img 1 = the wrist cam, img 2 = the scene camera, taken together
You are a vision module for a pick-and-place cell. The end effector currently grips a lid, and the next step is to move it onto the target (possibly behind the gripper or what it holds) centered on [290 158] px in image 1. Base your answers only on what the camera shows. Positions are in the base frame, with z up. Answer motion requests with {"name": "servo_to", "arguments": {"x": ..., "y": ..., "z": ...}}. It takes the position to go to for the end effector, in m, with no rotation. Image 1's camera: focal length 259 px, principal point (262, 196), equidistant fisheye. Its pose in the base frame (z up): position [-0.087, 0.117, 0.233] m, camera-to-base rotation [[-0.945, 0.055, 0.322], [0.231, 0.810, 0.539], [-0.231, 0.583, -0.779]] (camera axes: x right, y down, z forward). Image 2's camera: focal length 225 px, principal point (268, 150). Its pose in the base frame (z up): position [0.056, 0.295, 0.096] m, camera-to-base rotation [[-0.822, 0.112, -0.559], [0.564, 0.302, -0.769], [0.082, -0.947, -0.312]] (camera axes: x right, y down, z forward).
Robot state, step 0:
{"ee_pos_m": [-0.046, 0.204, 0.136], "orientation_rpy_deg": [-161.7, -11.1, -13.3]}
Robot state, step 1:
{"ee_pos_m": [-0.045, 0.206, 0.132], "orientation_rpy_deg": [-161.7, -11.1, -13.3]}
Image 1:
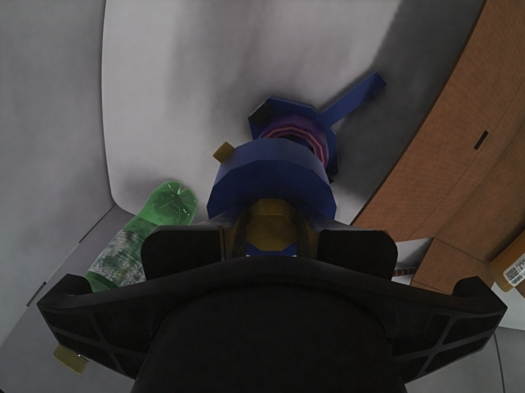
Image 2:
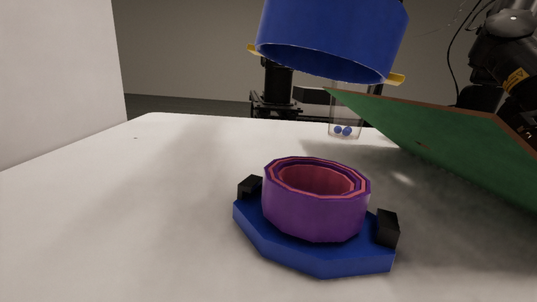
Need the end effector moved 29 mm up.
{"name": "servo_to", "arguments": {"x": -0.045, "y": 0.206, "z": 0.161}}

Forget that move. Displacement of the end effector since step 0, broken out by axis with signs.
[0.001, 0.002, -0.004]

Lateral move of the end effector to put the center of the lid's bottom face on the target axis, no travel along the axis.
{"name": "servo_to", "arguments": {"x": -0.046, "y": 0.216, "z": 0.132}}
